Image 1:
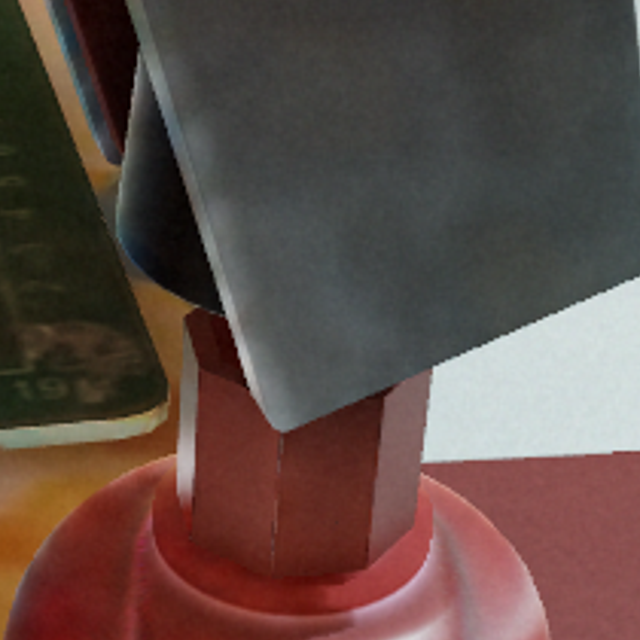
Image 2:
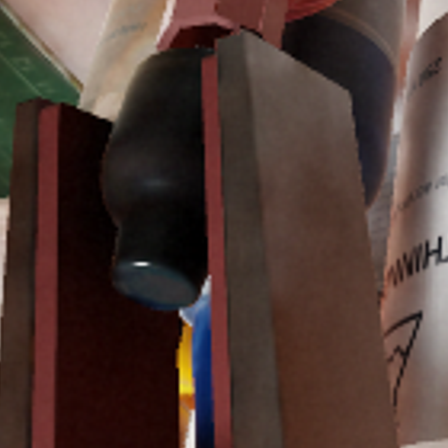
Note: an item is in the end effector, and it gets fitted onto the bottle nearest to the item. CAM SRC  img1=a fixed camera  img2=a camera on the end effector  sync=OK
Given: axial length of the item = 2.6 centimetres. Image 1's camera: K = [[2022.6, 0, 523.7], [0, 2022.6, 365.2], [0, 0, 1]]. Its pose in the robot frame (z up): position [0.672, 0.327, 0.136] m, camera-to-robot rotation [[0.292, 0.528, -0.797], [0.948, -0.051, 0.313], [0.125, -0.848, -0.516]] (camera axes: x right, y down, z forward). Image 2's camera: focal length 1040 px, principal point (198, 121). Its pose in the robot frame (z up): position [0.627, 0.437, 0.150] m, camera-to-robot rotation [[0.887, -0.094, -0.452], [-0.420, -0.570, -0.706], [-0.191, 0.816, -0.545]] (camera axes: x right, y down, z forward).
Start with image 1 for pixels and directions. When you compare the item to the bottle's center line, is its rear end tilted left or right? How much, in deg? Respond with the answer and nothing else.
right, 5 deg
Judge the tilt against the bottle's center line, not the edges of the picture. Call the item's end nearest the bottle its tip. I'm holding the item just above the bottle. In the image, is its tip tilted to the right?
No
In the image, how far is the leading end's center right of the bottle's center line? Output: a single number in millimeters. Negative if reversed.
-1.8
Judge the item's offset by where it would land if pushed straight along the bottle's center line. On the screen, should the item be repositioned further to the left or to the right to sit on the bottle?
It should be repositioned further to the right.
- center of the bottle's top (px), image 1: (309, 336)
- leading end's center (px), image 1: (283, 247)
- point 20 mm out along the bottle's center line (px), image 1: (335, 16)
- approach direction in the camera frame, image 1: [-0.12, 0.85, 0.52]
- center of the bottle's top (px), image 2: (215, 54)
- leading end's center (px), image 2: (206, 100)
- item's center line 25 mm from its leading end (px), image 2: (159, 279)
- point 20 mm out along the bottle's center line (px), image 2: (182, 196)
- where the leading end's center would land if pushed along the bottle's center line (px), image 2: (215, 63)
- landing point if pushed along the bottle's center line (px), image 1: (277, 330)
